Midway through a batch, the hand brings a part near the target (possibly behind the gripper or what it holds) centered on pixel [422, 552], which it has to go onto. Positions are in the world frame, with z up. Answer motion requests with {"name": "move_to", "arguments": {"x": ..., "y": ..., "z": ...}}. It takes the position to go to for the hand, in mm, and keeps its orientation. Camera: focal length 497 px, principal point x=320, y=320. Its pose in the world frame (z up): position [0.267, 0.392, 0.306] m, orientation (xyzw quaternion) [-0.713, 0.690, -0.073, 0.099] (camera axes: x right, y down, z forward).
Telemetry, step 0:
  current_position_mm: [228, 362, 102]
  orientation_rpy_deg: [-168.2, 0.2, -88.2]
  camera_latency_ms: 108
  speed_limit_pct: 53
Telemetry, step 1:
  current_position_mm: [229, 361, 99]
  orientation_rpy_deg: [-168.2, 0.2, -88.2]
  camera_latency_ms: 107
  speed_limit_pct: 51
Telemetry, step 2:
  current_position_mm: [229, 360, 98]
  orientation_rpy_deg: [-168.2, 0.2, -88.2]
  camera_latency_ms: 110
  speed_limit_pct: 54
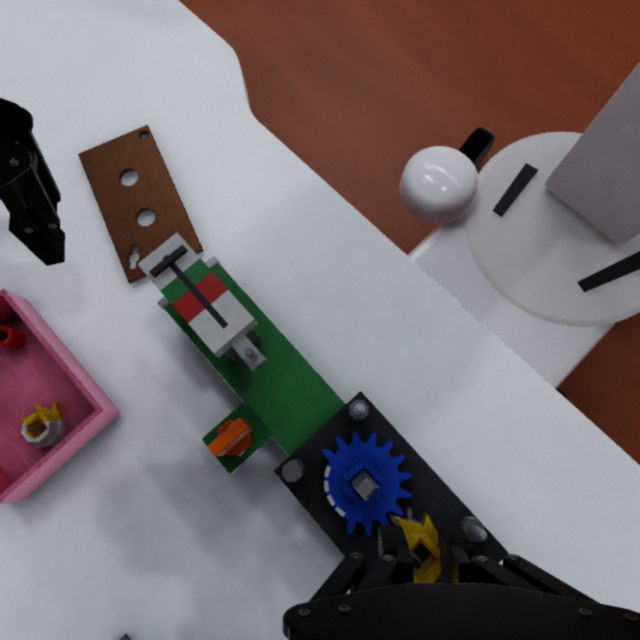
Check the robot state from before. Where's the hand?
[229, 360, 98]

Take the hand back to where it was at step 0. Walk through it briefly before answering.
Now at [229, 360, 98]
Move by [-1, 2, 4]
x: 229 - 1 = 228
y: 360 + 2 = 362
z: 98 + 4 = 102
Answer: {"name": "move_to", "arguments": {"x": 228, "y": 362, "z": 102}}

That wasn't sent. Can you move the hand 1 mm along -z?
{"name": "move_to", "arguments": {"x": 229, "y": 360, "z": 97}}
